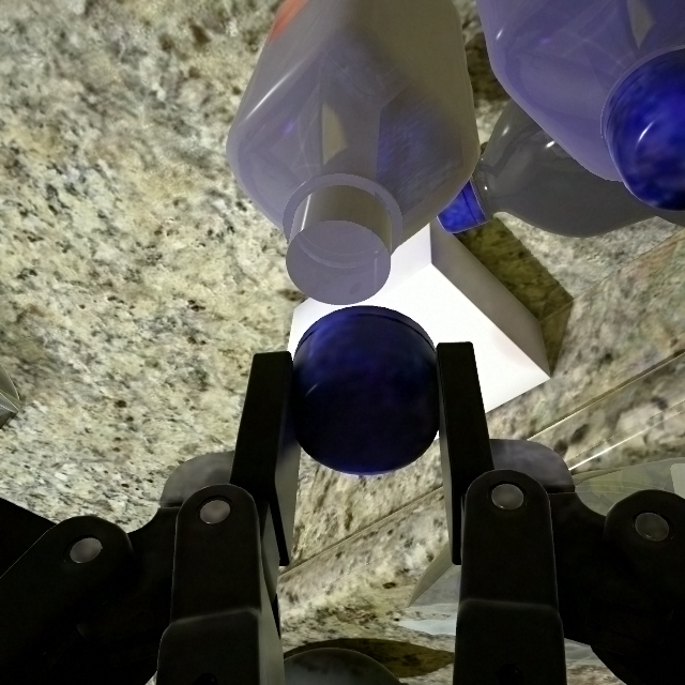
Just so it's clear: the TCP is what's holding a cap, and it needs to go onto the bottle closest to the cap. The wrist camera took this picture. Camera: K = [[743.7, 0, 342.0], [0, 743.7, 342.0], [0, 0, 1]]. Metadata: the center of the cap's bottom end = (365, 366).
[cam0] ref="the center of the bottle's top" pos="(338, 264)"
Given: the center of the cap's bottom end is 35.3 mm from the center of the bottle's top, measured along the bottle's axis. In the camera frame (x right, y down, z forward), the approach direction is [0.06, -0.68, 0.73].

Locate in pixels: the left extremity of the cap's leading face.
(293, 361)
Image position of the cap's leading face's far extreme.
(360, 422)
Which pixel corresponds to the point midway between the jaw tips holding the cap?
(364, 383)
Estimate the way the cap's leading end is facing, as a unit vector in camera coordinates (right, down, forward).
[0.04, -0.56, 0.83]
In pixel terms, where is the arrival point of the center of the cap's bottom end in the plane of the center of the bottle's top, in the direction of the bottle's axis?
(370, 266)
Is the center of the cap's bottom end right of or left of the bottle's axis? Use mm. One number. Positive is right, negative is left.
8.1
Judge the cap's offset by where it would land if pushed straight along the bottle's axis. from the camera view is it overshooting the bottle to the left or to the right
to the right
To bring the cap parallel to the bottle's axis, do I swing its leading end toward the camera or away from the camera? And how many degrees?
toward, 9 deg
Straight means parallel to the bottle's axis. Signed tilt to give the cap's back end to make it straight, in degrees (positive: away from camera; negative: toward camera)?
+9°
